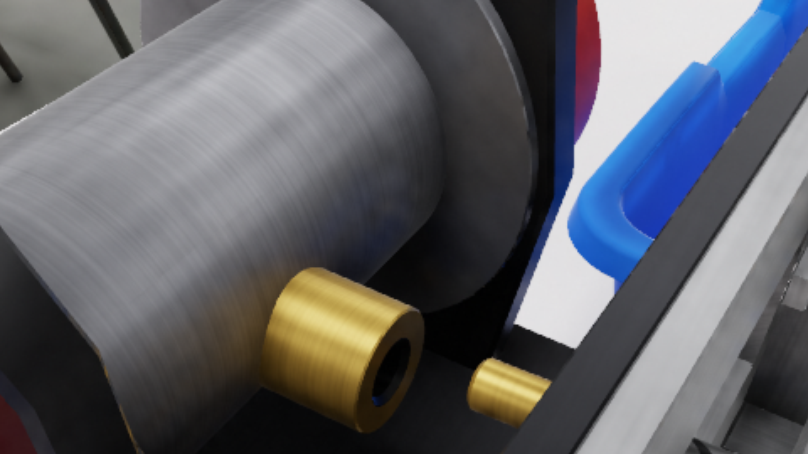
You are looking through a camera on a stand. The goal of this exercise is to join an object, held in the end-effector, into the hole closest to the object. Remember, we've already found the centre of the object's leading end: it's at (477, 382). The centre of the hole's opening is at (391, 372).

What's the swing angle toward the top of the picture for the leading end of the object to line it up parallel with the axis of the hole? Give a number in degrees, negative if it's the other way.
2
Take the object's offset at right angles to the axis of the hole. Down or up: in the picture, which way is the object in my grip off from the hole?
up
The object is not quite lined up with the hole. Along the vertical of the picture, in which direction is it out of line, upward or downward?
Upward
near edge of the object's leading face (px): (469, 378)
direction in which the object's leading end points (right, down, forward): [-0.89, -0.39, 0.26]
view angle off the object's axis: 73°
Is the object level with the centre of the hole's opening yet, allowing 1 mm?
no
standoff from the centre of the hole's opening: 13 mm
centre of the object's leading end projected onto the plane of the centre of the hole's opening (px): (402, 347)
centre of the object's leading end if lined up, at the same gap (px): (465, 406)
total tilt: 3°
